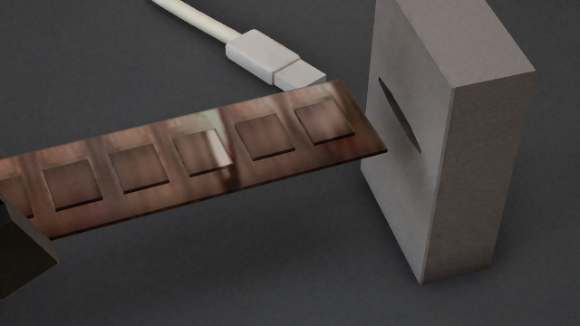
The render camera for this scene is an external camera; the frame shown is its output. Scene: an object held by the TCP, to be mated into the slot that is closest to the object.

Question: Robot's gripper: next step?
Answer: Swing the object's rear end 2° up in the image and 4° farther from the camera, pivoting on its leading end. Move the object 0.19 cm down in the image and 0.17 cm farther from the camera. Then push it straight in.
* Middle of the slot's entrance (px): x=399, y=114
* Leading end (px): x=363, y=114
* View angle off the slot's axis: 71°
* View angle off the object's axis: 68°
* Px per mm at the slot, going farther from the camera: 1.3
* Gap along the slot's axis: 0.98 cm
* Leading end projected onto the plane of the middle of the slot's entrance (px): x=399, y=106
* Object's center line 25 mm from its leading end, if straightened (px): x=268, y=134
